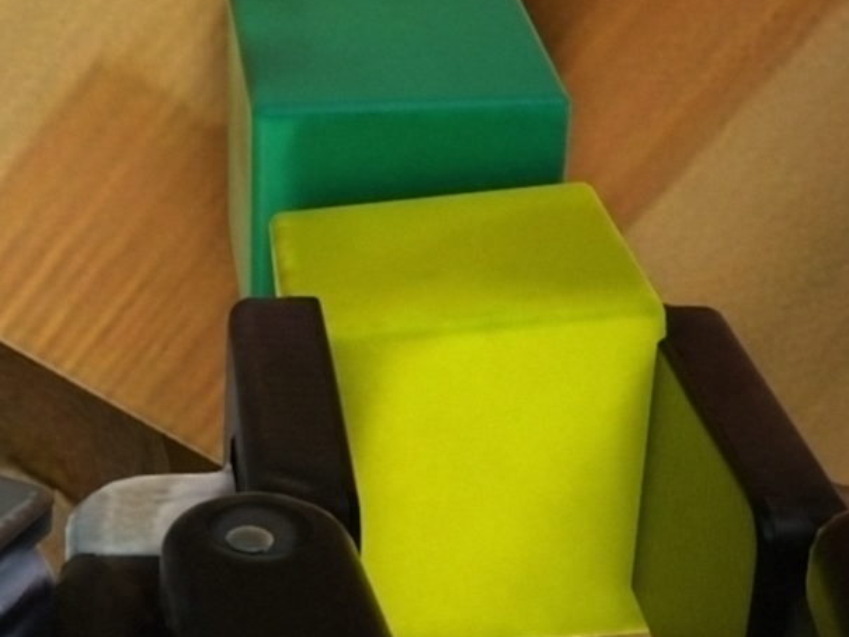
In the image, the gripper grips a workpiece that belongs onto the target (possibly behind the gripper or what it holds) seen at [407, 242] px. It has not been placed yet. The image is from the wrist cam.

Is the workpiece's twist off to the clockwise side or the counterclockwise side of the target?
counterclockwise

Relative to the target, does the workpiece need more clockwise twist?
Yes.

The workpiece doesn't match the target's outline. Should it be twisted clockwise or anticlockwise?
clockwise

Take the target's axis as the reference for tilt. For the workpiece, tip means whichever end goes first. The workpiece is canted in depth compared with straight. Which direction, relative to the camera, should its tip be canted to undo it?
Toward the camera

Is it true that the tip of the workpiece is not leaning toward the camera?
Yes

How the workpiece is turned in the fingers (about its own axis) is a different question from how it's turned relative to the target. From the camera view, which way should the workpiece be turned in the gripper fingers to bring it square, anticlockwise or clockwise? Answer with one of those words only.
clockwise

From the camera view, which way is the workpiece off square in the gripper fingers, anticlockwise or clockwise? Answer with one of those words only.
anticlockwise

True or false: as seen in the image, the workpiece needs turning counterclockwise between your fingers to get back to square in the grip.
False

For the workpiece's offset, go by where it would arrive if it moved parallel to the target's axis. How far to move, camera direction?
7.5 mm toward the camera.
